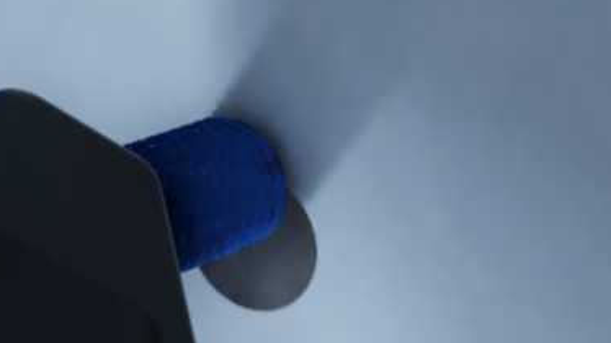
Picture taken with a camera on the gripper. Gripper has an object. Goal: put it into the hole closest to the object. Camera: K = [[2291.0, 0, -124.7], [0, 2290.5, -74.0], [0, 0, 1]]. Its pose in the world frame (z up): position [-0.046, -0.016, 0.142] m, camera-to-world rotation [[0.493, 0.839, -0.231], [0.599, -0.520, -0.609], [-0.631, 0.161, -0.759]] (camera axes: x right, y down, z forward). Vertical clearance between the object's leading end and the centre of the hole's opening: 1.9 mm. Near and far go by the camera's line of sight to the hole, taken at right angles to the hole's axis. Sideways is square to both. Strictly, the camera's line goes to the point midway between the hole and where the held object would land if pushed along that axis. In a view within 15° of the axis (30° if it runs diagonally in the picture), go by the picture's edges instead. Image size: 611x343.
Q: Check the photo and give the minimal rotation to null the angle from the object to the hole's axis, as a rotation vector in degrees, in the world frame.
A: [1, 3, 0]
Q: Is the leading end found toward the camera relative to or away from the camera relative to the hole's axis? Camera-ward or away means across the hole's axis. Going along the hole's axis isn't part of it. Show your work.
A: Leading end at (230, 180), hole at (250, 240)
Gap along the axis ≈ 1.9 mm
Pushed straight in, it lands at (246, 173)
Its miss has a component of 27.1 px toward the camera
Scale that way ≈ 13.13 px/mm
Offset = 27.1 / 13.13 = 2.1 mm
Final answer: toward
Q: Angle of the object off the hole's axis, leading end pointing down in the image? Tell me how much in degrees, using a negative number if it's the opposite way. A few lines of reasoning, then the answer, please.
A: Leading end at (230, 180)
10 mm back along its center line: (140, 213)
If it were straight, that would be at (143, 222)
The difference has a component of 9.0 px up in the image
At about 17.18 px/mm, that's 9.0 / 17.18 = 0.5 mm
Its rear end leans asin(0.5 / 10) = 3° that way, so its leading end points down in the image
Final answer: 3
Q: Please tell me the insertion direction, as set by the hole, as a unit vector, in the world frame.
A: [0.00, 0.00, -1.00]
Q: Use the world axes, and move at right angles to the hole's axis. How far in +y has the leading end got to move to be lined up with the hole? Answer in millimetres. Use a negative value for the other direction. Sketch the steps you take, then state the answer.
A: Move down in the image ≈ 3.9 mm, along [1.00, -0.08, 0.00]
Move away from the camera ≈ 2.1 mm, along [-0.08, -1.00, 0.00]
y: 3.9 × -0.08 + 2.1 × -1.0 = -2.4 mm
Final answer: -2.4
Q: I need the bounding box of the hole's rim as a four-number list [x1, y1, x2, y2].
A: [189, 171, 314, 310]
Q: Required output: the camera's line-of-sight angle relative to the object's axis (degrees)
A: 34°
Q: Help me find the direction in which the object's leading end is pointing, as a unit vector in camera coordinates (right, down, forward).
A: [0.65, -0.11, 0.75]
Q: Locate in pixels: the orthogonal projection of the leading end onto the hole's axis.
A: (235, 248)
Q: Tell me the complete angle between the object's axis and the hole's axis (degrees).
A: 3°
